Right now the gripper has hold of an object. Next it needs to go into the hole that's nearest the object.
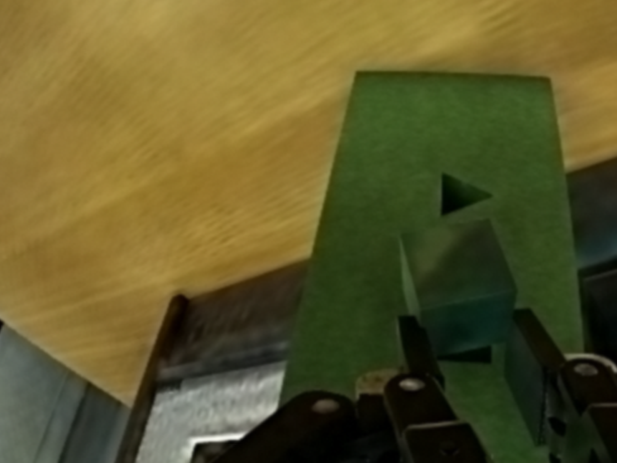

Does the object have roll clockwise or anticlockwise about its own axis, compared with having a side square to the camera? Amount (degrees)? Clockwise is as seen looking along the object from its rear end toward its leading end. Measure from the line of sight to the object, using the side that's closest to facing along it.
anticlockwise, 17°
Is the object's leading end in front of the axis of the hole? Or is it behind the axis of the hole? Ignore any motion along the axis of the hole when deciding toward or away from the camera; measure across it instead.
in front
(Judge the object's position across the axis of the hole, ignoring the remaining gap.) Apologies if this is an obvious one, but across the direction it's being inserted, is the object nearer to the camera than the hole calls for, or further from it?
nearer
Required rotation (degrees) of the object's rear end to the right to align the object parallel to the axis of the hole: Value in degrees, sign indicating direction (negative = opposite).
0
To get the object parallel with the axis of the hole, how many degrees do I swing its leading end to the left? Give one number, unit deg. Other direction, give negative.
0
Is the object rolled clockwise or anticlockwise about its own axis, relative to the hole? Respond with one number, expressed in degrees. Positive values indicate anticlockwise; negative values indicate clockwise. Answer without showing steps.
+17
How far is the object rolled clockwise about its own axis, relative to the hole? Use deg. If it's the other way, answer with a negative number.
-17
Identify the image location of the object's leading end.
x=454, y=314
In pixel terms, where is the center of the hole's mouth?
x=452, y=323
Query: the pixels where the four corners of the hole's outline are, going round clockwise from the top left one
x=413, y=286, x=495, y=290, x=495, y=363, x=406, y=358
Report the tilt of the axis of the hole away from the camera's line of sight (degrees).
32°
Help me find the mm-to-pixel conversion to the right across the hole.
3.1
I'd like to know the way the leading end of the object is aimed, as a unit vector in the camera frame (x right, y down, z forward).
[0.07, 0.65, 0.76]
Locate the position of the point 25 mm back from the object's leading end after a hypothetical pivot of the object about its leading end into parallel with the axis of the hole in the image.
x=457, y=261
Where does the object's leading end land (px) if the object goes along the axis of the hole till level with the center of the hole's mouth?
x=452, y=346
